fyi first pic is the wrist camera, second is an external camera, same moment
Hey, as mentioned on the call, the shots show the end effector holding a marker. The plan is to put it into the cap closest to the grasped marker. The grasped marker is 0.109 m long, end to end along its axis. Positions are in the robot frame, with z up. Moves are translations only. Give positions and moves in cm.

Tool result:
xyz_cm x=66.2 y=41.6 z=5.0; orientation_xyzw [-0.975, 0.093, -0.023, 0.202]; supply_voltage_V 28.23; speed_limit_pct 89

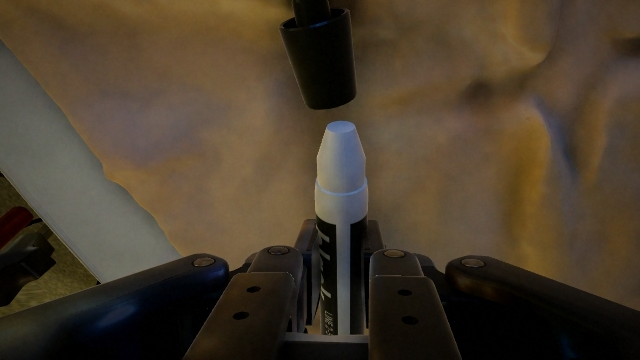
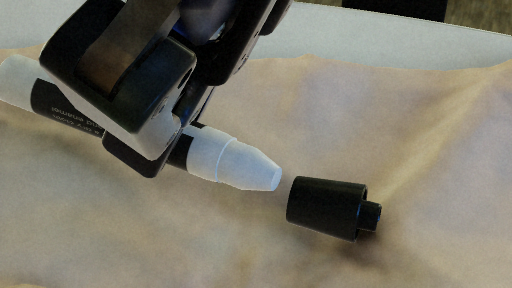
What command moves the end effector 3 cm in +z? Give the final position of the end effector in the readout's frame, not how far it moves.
x=66.2 y=41.6 z=8.0
